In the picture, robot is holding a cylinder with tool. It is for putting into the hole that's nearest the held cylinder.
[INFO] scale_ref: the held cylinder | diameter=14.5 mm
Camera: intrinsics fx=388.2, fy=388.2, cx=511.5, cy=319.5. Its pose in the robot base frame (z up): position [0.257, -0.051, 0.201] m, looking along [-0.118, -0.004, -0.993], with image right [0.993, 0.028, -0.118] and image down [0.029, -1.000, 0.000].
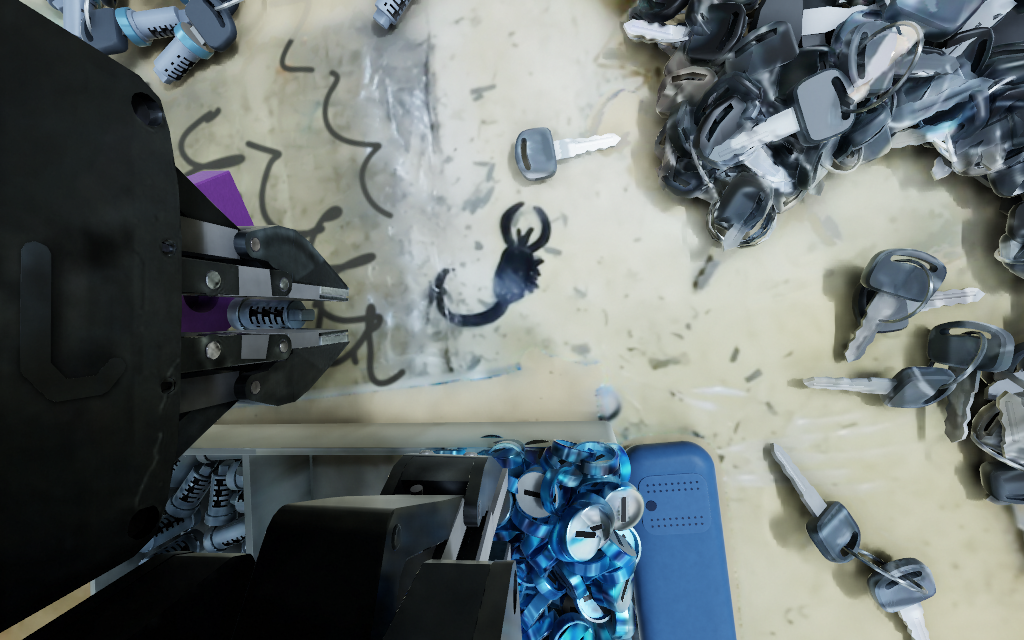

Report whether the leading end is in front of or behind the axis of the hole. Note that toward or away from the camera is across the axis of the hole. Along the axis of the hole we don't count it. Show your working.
Leading end at (241, 313), hole at (202, 293)
Gap along the axis ≈ 23.1 mm
Pushed straight in, it lands at (192, 312)
Its miss has a component of 9.7 px toward the viewer
Scale that way ≈ 2.14 px/mm
Offset = 9.7 / 2.14 = 4.5 mm
Answer: In front
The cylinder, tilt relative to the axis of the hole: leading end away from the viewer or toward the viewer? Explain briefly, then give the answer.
If it were straight, the cylinder would be seen about 48° from end-on
It's seen about 46° from end-on
Its back end leans 48 - 46 = 2° toward the viewer, so its leading end points away from the viewer
Answer: Away
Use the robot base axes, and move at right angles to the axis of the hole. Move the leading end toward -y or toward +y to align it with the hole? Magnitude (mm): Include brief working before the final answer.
Move toward the bottom of the picture ≈ -8.4 mm, along [0.00, -1.00, -0.02]
Move away from the viewer ≈ 4.5 mm, along [0.00, 0.02, -1.00]
y: -8.4 × -1.0 + 4.5 × 0.02 = 8.5 mm
Answer: 8.5 mm +y
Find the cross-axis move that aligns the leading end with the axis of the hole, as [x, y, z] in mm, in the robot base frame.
[0.0, 8.5, -4.4]
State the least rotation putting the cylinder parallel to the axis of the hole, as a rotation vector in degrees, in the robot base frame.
[0, 2, 0]
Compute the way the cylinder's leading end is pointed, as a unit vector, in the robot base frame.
[-1.00, -0.01, -0.04]
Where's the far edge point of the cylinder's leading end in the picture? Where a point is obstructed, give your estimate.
(255, 313)
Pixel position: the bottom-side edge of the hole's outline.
(201, 312)
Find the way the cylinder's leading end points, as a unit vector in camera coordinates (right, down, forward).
[-0.99, -0.02, 0.16]
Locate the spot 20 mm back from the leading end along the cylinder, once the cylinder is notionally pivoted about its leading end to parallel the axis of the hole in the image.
(285, 314)
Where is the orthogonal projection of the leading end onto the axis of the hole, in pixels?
(250, 294)
